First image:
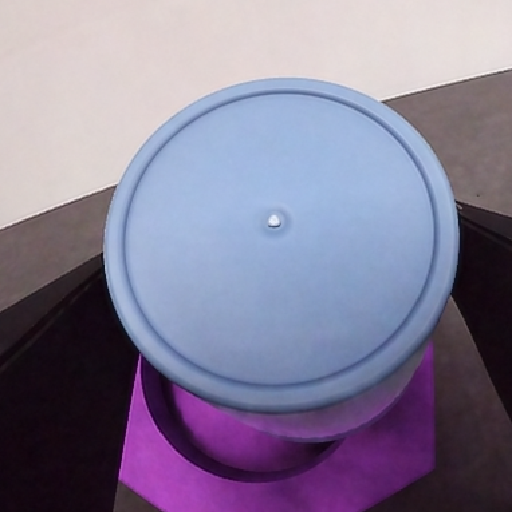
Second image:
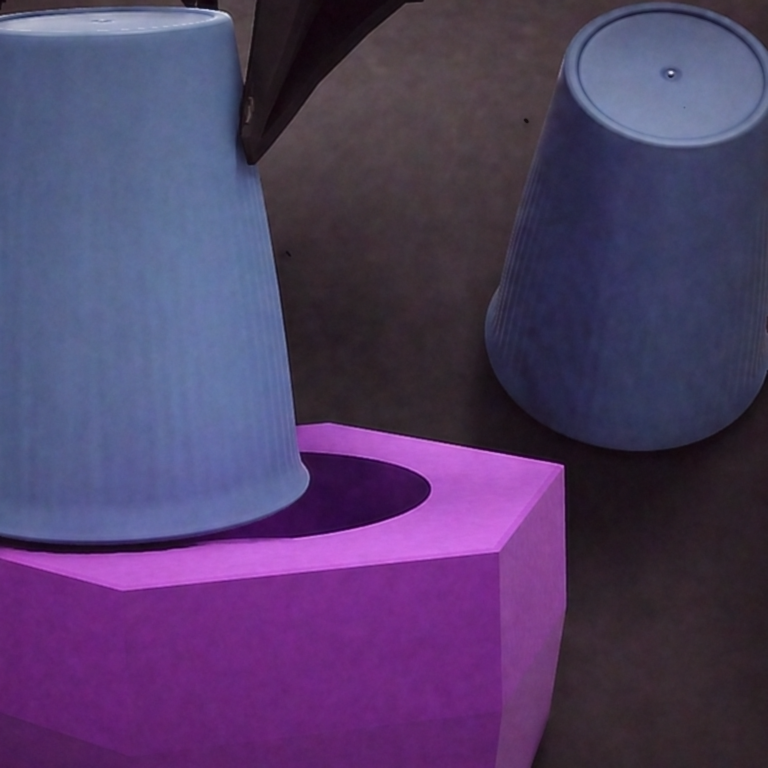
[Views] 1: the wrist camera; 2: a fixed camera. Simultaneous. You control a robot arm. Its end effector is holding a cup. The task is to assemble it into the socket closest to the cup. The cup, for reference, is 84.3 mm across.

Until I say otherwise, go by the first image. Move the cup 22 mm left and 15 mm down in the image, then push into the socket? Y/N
No. Swing the cup's back end 3 deg down in the image, pivoting on its leading end. Then make that move, and slide it straight in.
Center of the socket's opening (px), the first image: (250, 368)
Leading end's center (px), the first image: (309, 330)
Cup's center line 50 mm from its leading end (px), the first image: (299, 302)
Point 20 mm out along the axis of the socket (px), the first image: (240, 367)
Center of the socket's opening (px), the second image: (240, 493)
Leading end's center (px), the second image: (126, 490)
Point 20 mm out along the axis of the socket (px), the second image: (236, 410)
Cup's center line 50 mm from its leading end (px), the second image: (116, 277)
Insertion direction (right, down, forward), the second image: [0.03, 0.98, 0.19]
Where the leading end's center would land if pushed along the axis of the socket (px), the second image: (127, 506)
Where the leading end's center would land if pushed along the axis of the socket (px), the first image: (309, 331)
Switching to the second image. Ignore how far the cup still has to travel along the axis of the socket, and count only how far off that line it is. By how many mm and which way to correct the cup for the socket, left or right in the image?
26 mm right
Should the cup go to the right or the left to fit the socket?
It should go to the right.
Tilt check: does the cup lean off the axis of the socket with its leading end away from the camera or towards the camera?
Away
